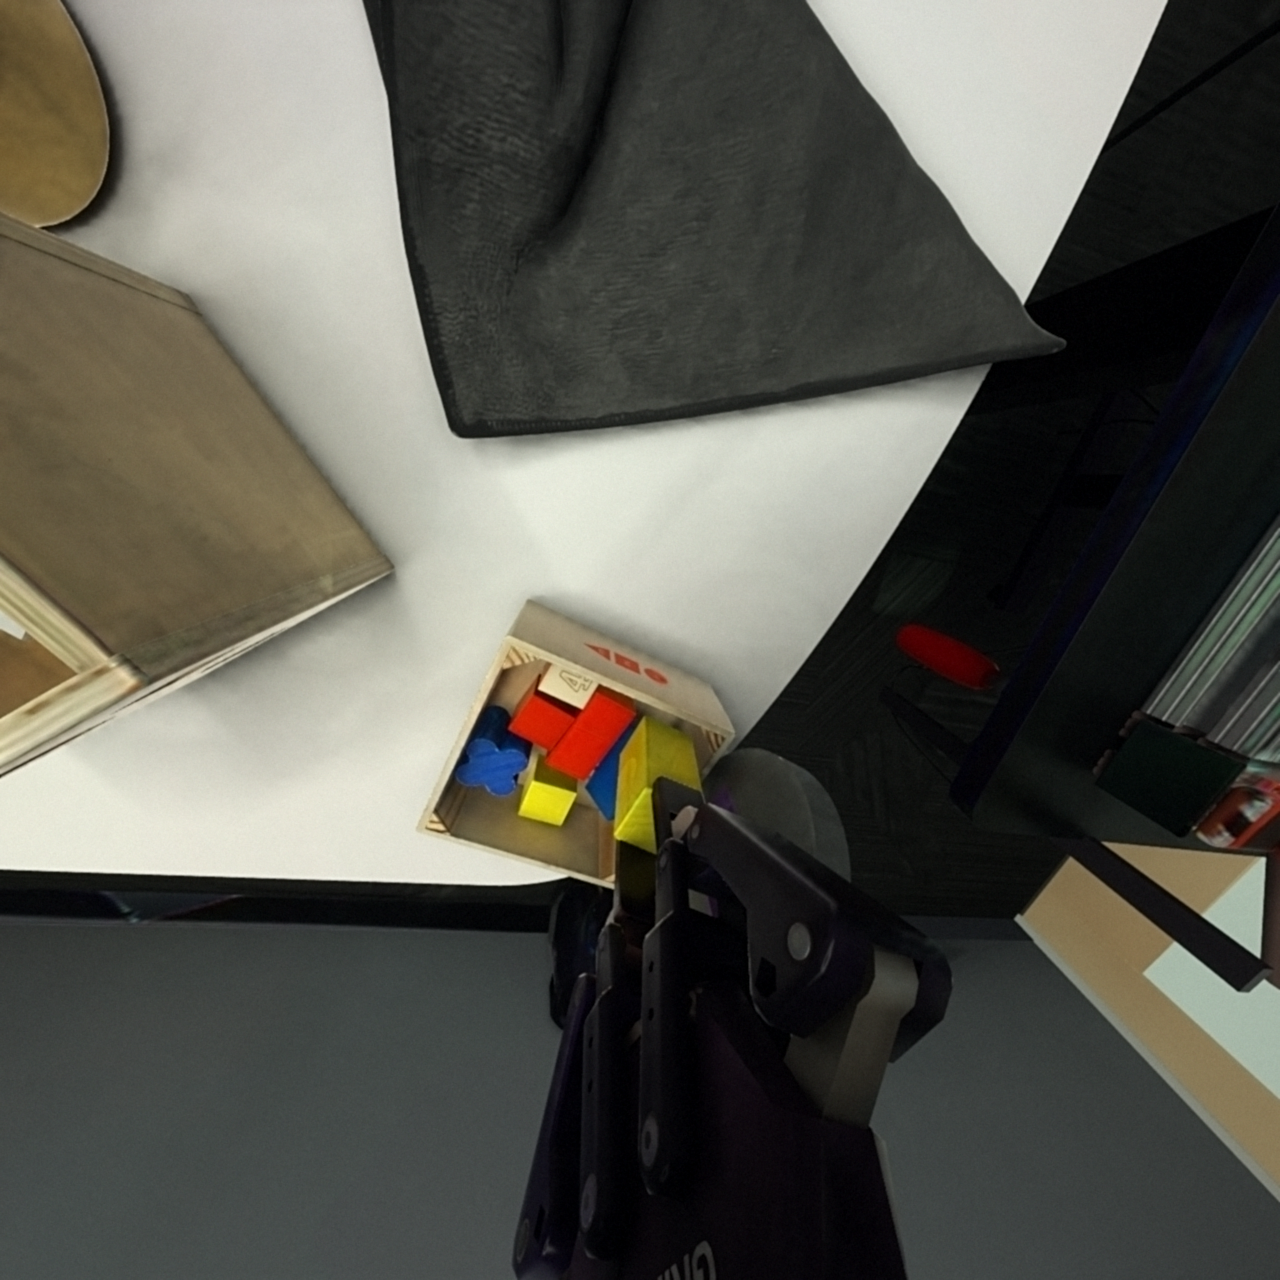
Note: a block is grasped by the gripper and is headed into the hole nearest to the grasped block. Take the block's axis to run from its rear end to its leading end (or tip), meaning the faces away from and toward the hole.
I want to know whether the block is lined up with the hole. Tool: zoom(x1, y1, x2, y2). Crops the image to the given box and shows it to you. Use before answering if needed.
zoom(460, 660, 870, 1070)
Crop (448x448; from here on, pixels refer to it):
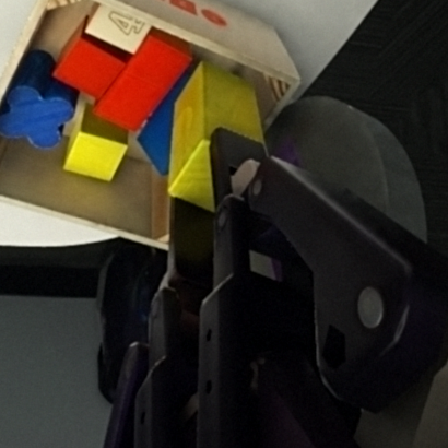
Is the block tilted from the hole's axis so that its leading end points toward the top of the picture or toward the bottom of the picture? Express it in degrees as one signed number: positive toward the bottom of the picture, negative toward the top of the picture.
+1.9
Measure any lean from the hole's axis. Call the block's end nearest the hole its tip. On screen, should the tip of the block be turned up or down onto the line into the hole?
up
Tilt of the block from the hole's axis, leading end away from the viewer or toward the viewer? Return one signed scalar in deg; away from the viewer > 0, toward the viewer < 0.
-6.5
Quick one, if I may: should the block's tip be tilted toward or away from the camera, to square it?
Away
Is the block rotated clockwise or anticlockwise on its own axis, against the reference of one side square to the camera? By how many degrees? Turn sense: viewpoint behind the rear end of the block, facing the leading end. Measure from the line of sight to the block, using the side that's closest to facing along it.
34.3 degrees clockwise
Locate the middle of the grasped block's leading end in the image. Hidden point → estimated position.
(244,144)
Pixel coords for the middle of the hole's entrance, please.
(287,216)
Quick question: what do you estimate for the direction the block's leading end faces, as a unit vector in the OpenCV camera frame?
[0.88, 0.45, 0.16]
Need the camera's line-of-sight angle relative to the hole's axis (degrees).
53.8
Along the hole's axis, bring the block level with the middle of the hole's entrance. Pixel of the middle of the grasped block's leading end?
(302,169)
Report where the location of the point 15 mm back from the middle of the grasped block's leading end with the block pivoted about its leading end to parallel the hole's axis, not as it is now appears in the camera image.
(215,132)
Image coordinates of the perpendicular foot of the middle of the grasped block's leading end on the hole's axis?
(226,193)
